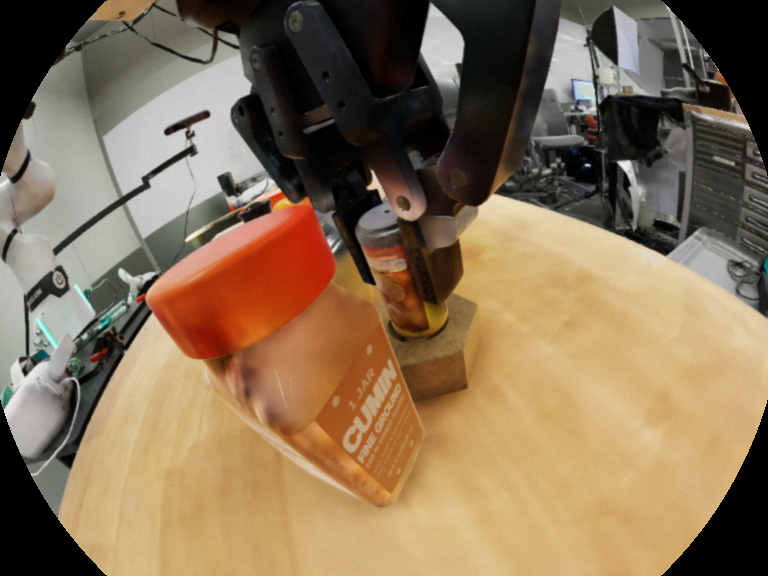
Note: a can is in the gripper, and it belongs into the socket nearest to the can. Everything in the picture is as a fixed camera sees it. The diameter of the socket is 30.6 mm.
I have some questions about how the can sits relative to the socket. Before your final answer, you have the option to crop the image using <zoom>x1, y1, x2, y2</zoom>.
<zoom>270, 160, 500, 390</zoom>
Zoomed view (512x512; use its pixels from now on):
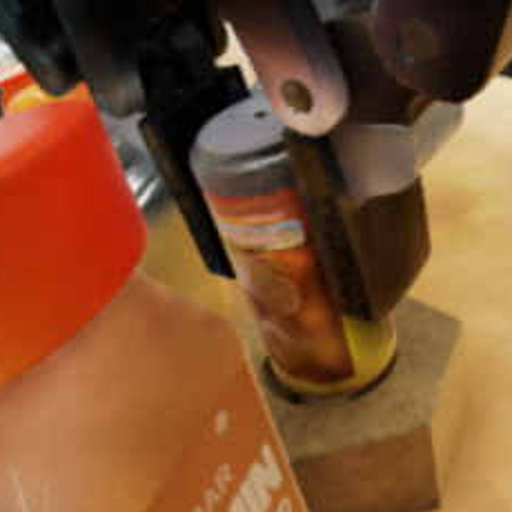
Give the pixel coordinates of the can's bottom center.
(335, 352)
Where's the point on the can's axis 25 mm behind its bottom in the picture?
(304, 263)
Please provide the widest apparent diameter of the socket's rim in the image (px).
138
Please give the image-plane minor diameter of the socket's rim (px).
89
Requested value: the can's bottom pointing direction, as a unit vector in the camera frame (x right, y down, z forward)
[0.32, 0.75, 0.58]
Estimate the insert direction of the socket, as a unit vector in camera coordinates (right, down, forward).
[0.28, 0.81, 0.51]
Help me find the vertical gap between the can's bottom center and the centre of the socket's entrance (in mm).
1.2
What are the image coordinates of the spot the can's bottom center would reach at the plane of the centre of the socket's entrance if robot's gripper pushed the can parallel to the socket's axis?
(336, 356)
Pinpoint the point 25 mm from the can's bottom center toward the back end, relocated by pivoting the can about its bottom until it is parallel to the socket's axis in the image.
(308, 255)
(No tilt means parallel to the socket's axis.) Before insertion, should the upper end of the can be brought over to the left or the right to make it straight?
right
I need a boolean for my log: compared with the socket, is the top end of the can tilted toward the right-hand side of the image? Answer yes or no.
no
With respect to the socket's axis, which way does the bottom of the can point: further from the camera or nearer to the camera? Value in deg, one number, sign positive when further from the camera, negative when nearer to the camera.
5
